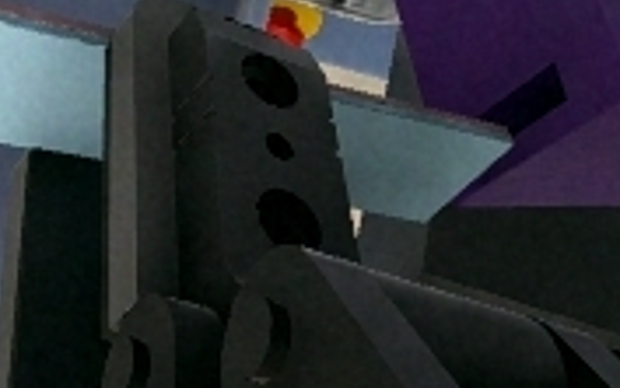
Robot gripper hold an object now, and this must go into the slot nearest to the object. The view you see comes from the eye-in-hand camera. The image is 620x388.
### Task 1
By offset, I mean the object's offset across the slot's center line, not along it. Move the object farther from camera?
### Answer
No
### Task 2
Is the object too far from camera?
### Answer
Yes
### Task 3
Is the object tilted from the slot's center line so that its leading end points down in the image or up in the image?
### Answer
Down
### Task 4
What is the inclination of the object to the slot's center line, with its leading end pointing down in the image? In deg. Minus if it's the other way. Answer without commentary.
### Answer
10
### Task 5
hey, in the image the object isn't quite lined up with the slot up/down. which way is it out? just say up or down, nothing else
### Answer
down
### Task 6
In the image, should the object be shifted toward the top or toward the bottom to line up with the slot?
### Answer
Toward the top
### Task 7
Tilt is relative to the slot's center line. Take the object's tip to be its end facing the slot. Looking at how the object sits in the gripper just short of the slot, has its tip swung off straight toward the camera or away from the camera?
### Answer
Its tip has swung 5° away from the camera.
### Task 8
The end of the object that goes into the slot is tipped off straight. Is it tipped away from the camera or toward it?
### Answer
away
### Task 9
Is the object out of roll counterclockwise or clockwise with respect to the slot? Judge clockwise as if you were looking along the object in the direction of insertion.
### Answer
Counterclockwise
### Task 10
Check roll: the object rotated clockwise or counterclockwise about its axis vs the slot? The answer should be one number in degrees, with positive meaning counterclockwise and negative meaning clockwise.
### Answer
12
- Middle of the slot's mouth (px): (510, 115)
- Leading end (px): (464, 176)
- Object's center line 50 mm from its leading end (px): (133, 104)
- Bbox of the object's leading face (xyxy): [417, 126, 514, 223]
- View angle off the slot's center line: 51°
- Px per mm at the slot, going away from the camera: 5.0
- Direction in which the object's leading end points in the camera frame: [0.87, 0.26, 0.43]
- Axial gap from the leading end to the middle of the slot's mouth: 5 mm
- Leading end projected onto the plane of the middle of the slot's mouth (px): (496, 176)
